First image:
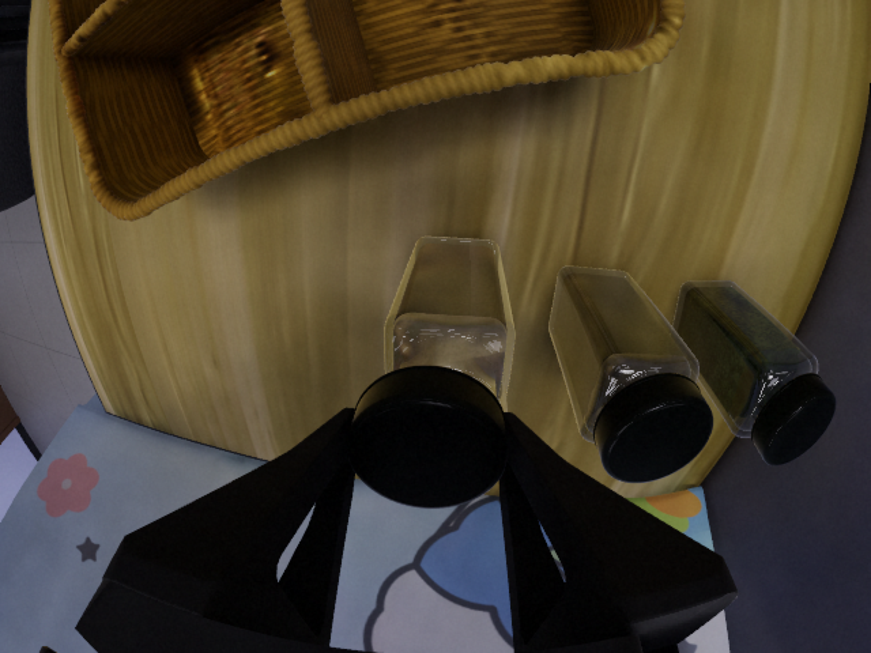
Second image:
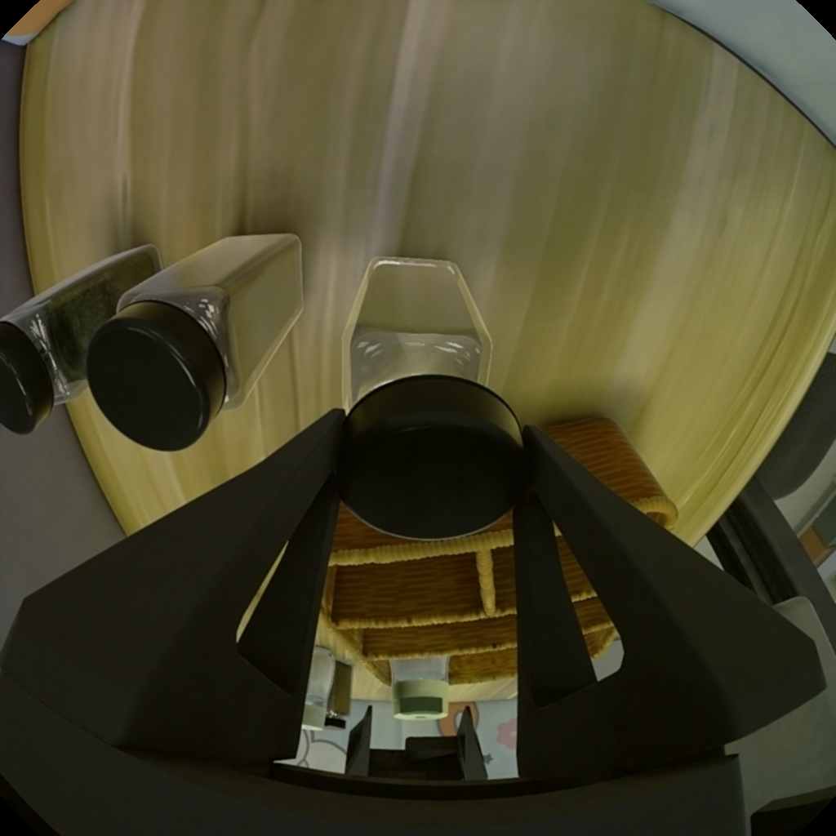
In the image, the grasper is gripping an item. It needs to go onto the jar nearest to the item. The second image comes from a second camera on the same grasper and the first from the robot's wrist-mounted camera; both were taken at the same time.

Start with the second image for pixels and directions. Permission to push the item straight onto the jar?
Not yet. Swing the item's tail end 5° toward the viewer, pivoting on its leading end. Shift the item 4 mm to the left. Then push it straight on.
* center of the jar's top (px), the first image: (443, 417)
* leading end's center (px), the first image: (429, 429)
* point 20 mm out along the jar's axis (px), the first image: (439, 470)
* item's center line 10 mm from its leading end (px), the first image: (426, 453)
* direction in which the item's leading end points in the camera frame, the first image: [0.06, -0.44, 0.90]
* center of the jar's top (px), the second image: (414, 438)
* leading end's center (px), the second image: (431, 448)
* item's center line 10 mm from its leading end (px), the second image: (431, 480)
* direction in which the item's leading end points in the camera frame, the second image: [0.00, -0.66, 0.75]
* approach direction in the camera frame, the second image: [-0.02, -0.59, 0.80]
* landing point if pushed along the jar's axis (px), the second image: (430, 436)
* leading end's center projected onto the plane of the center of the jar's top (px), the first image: (430, 418)

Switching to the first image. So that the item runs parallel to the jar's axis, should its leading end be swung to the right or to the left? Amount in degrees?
1° right
